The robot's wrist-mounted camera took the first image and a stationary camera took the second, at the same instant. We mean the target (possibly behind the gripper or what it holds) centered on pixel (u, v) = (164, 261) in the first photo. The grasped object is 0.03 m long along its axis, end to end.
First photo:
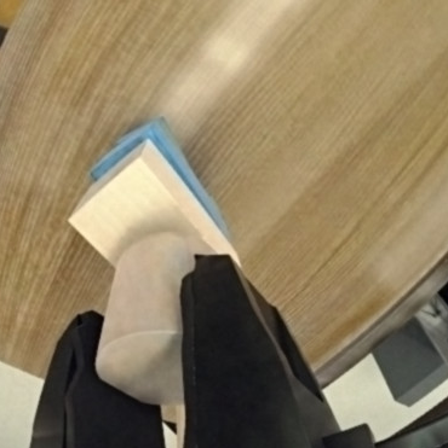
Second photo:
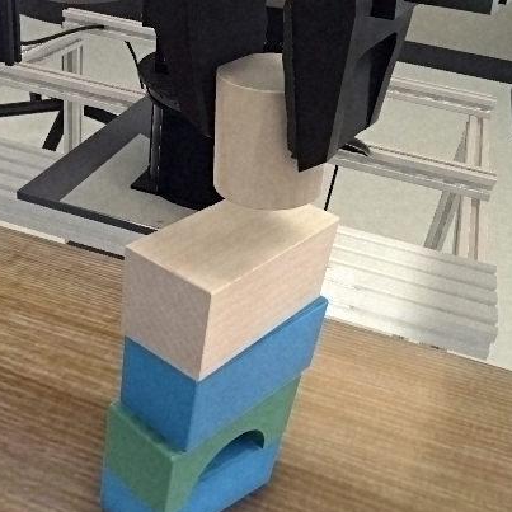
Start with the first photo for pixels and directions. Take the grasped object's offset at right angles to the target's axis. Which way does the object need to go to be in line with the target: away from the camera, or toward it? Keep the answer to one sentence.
It needs to go away from the camera.
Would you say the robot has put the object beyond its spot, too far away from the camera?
No
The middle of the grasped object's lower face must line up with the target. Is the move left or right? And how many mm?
left, 1.8 mm
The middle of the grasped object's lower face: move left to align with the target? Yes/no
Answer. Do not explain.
yes
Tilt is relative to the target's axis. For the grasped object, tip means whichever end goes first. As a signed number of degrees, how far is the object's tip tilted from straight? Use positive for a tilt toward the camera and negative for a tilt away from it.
+5.5°
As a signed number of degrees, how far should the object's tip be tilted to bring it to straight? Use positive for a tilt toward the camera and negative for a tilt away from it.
-5.5°
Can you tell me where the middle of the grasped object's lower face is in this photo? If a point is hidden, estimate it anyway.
(170, 276)
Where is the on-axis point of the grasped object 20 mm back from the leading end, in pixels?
(167, 336)
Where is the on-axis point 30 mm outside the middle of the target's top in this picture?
(161, 330)
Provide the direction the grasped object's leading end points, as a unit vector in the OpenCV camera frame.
[-0.01, -0.69, 0.72]
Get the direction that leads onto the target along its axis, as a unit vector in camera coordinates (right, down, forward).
[-0.03, -0.62, 0.78]
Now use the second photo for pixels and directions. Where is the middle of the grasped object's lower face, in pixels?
(267, 184)
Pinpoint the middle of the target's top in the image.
(239, 229)
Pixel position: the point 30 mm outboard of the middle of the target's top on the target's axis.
(256, 126)
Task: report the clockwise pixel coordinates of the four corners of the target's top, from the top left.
(124, 244), (261, 180), (341, 217), (210, 294)
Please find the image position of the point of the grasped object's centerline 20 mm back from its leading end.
(273, 111)
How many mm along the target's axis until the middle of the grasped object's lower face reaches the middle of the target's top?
14.8 mm
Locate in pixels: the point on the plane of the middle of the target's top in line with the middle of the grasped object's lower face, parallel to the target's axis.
(258, 233)
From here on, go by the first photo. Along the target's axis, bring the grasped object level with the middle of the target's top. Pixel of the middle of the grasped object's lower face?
(171, 247)
